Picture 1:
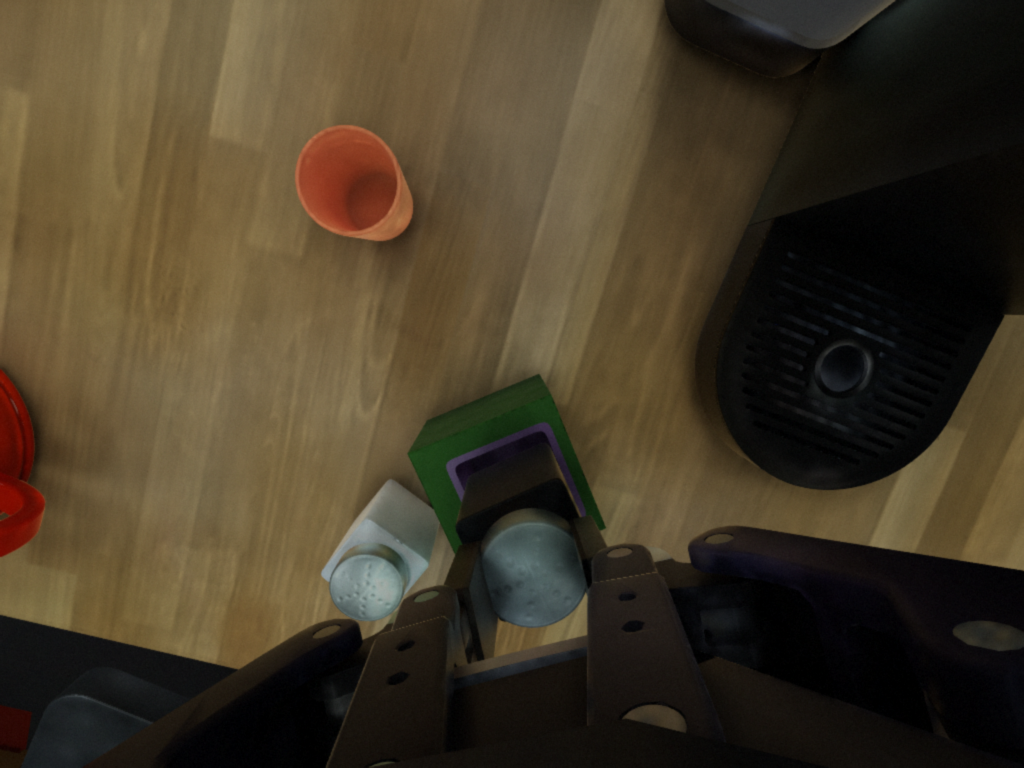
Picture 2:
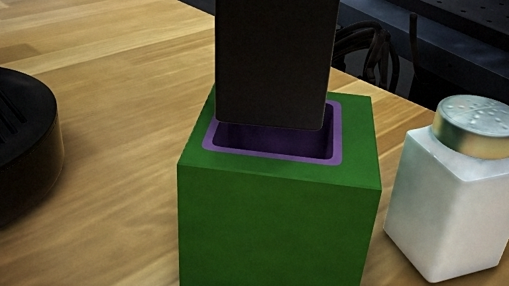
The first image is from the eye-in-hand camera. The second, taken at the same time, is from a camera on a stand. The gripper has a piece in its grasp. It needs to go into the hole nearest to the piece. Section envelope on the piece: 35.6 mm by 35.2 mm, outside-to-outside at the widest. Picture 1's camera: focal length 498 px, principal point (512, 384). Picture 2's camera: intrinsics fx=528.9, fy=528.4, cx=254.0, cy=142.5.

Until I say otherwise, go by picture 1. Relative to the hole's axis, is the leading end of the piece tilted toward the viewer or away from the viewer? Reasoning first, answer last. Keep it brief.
If it were straight, the piece would be seen about 22° from end-on
It's seen about 19° from end-on
Its back end leans 22 - 19 = 3° toward the viewer, so its leading end points away from the viewer
=> Away
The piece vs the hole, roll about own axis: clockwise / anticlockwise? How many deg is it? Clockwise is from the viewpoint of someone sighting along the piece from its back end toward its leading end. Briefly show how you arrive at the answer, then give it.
Across its leading end, its midline runs from (483, 514) to (564, 478)
Matched to the hole, that would run from (483, 513) to (565, 480)
So it's rolled about 2° anticlockwise
=> 2 degrees anticlockwise
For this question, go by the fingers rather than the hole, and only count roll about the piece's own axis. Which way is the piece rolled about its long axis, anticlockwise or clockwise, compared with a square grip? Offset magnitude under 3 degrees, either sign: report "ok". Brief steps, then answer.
Across its leading end, its midline runs from (483, 514) to (564, 478)
Square in the fingers, that would run from (481, 507) to (567, 486)
So it's rolled about 11° anticlockwise
=> Anticlockwise
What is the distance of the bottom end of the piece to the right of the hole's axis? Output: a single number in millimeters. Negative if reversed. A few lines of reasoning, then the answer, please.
Leading end at (524, 497), hole at (516, 490)
Gap along the axis ≈ 7.9 mm
Pushed straight in, it lands at (523, 489)
Its miss has a component of 6.5 px to the right
Scale that way ≈ 2.4 px/mm
Offset = 6.5 / 2.4 = 2.7 mm
=> 2.7
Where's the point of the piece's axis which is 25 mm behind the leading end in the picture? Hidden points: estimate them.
(526, 520)
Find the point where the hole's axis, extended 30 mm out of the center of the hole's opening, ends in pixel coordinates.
(520, 521)
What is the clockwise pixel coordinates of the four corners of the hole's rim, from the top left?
(452, 466), (543, 428), (579, 513), (490, 549)
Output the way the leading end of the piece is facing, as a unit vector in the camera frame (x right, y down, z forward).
[-0.01, -0.10, 0.99]
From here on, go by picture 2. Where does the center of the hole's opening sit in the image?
(276, 123)
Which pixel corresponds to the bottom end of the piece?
(271, 101)
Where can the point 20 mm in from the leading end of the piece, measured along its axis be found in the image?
(275, 49)
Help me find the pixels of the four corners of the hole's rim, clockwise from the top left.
(230, 92), (333, 103), (333, 160), (210, 145)
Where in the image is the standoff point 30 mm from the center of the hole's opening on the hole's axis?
(284, 44)
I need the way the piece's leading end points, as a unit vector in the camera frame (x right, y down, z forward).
[-0.04, 0.81, 0.58]
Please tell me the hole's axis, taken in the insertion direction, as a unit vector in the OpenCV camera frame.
[-0.06, 0.84, 0.53]
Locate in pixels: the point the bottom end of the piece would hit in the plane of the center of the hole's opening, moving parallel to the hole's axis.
(270, 121)
